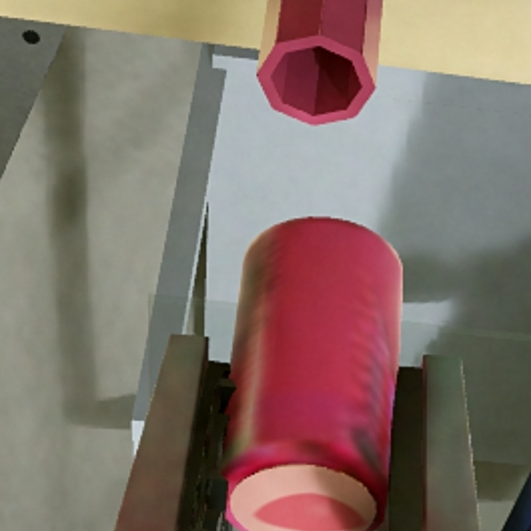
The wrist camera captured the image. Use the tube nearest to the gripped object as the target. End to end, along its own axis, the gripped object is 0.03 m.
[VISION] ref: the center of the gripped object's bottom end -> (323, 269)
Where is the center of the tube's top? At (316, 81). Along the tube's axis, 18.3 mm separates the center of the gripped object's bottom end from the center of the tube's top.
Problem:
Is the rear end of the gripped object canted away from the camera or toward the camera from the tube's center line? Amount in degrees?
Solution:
Away, 1°

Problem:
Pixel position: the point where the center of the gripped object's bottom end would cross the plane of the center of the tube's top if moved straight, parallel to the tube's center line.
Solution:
(335, 150)

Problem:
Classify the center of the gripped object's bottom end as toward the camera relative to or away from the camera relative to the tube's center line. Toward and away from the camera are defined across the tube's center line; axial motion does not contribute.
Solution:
Away

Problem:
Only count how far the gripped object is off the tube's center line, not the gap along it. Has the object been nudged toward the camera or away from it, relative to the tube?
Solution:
Away from it

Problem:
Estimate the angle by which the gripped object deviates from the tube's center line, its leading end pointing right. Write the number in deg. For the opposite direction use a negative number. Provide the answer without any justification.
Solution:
-1

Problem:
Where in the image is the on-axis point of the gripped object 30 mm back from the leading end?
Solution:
(303, 506)

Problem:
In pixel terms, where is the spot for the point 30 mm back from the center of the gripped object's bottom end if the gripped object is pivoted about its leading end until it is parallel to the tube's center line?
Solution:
(299, 503)

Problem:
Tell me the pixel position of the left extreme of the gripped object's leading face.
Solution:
(242, 260)
